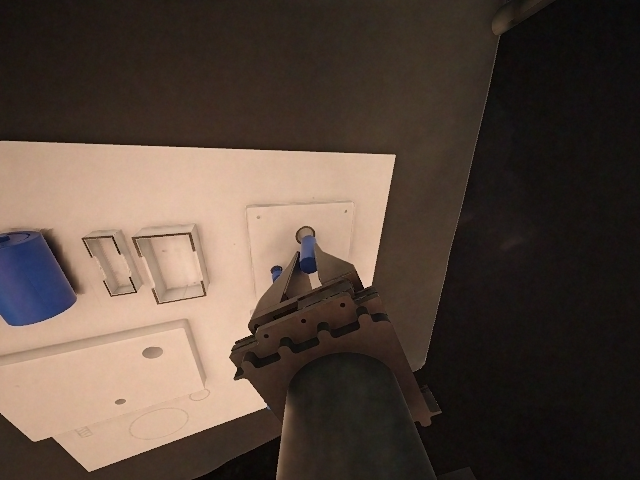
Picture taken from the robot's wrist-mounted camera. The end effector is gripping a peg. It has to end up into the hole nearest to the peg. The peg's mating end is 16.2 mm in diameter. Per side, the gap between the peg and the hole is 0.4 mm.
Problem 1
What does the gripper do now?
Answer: Tilt the peg's back end 16.2° to the right and 4.1° toward the bottom of the picture, pivoting on its leading end. Move the peg 1.8 mm to the left and 5.4 mm toward the top of the picture. Then slide it straight in.
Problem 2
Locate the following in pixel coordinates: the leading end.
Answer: (308, 242)
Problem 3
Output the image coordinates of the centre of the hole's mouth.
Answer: (305, 235)
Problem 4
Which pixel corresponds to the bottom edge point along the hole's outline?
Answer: (305, 242)
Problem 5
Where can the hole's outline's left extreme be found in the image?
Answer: (297, 236)
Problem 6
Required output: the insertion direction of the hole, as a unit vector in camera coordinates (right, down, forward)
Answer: [-0.34, -0.41, 0.85]
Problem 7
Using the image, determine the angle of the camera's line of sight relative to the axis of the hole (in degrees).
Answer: 28.7°
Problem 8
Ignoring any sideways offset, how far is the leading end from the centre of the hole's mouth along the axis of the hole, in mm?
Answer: 5.9 mm
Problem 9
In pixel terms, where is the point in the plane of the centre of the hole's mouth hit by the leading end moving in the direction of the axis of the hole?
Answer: (307, 239)
